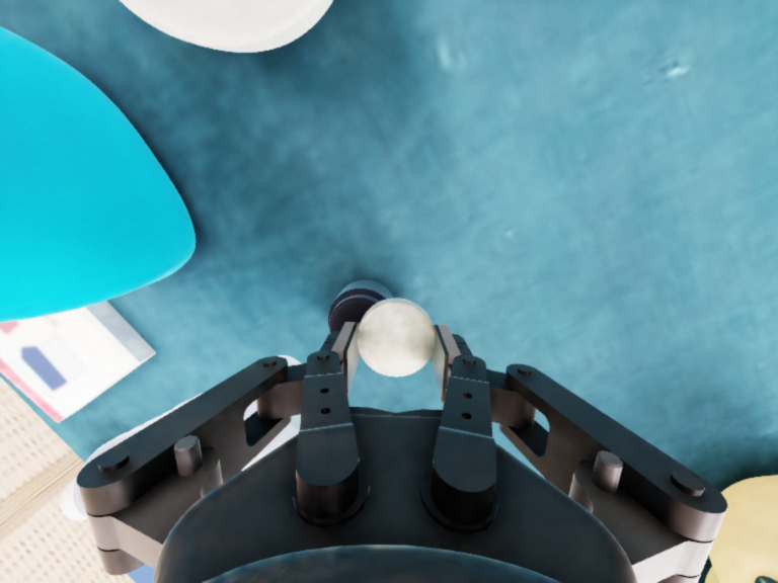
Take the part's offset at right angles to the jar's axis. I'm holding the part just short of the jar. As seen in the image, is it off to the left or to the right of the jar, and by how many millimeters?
To the right, 20.3 mm
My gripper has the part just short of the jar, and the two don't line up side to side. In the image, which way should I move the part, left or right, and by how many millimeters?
Left, 20.3 mm
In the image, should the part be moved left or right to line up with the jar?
Left
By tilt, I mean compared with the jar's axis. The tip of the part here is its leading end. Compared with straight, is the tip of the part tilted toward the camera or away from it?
The tip is tilted 5° away from the camera.
